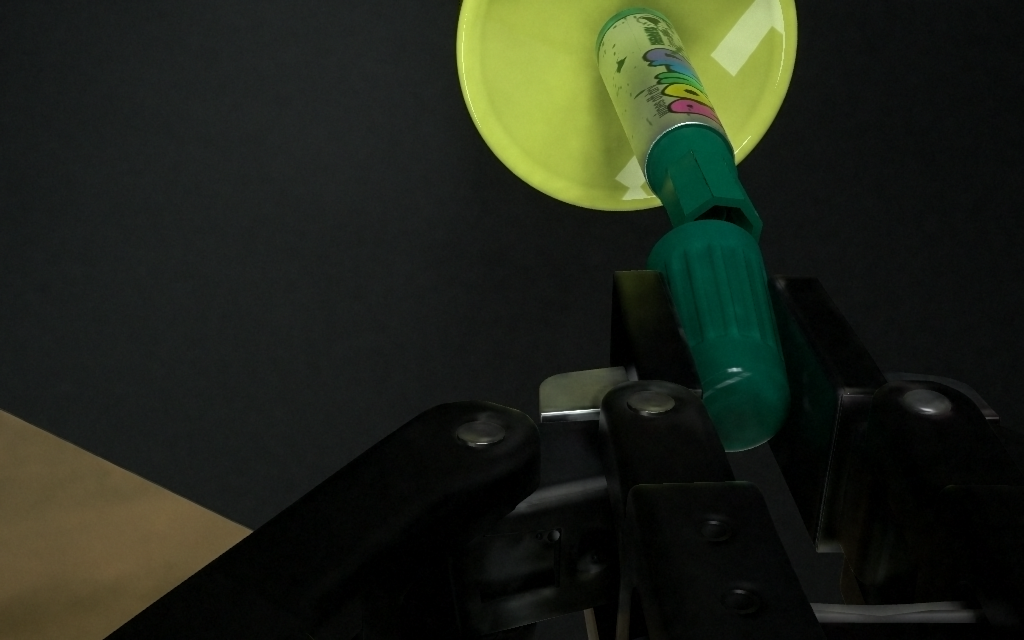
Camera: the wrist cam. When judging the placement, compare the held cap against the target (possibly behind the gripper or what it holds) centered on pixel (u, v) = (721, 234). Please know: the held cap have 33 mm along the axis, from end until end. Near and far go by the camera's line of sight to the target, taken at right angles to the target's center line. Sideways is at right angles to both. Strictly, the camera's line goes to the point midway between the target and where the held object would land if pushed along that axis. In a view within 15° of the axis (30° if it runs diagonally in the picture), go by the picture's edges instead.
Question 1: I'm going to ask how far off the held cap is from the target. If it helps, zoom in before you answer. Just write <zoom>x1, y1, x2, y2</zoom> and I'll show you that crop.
<zoom>550, 100, 880, 430</zoom>
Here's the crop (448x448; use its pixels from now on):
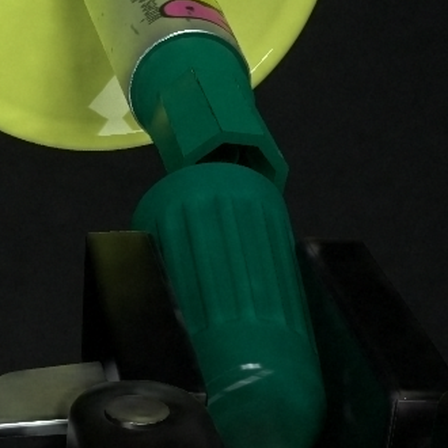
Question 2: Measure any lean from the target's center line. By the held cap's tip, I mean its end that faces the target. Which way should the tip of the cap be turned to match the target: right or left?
Left
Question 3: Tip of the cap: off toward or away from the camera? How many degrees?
Toward, 10°
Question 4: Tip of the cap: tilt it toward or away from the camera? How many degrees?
Away, 10°
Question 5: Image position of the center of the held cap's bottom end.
(207, 226)
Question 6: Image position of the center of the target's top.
(232, 182)
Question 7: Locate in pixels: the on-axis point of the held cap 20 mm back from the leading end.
(231, 344)
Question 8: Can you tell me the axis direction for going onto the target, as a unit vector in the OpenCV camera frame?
[-0.02, -0.46, 0.89]
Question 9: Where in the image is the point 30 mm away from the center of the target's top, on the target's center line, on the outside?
(287, 303)
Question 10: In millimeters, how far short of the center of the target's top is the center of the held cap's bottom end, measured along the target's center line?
9.5 mm
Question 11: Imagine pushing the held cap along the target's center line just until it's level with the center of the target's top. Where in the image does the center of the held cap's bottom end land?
(193, 192)
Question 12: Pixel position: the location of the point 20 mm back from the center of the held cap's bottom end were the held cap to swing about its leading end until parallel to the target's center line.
(240, 311)
